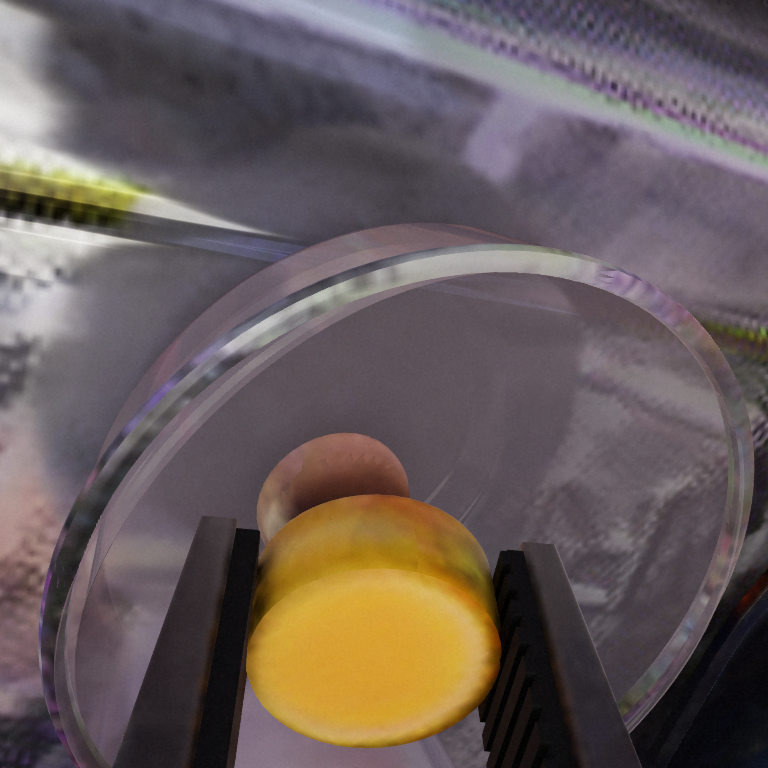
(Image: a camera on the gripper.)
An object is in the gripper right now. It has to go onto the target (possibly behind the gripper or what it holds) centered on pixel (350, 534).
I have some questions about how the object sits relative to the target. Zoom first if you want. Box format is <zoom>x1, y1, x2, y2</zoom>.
<zoom>100, 358, 510, 768</zoom>
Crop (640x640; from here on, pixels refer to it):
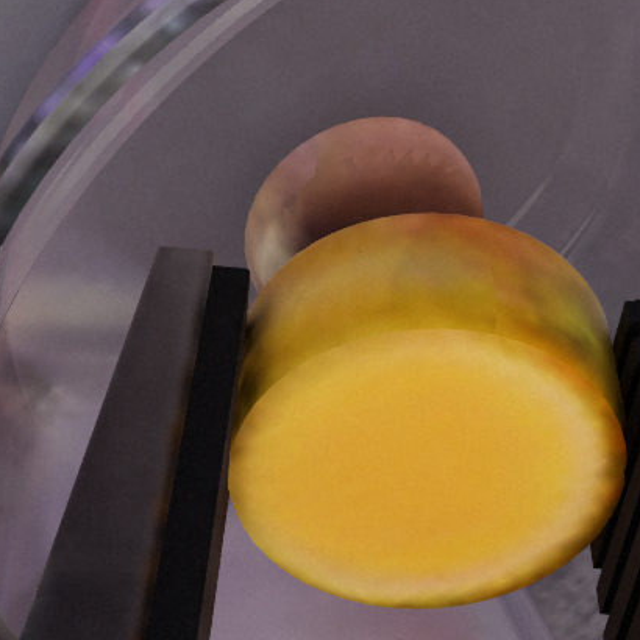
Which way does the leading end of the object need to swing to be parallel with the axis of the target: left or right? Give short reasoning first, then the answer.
Leading end at (423, 353)
10 mm back along its center line: (424, 438)
If it were straight, that would be at (463, 432)
The difference has a component of 37.4 px left
At about 12.5 px/mm, that's 37.4 / 12.5 = 3.0 mm
Its tail end leans asin(3.0 / 10) = 17° that way, so its leading end points right
Answer: left
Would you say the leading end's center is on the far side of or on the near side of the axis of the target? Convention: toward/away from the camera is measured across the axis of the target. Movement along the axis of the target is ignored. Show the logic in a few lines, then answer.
Leading end at (423, 353), target at (391, 275)
Gap along the axis ≈ 11.9 mm
Pushed straight on, it lands at (384, 273)
Its miss has a component of 5.0 px to the near side
Scale that way ≈ 8.03 px/mm
Offset = 5.0 / 8.03 = 0.6 mm
Answer: near side
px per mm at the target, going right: 10.6
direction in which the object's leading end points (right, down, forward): [-0.02, -0.48, 0.88]
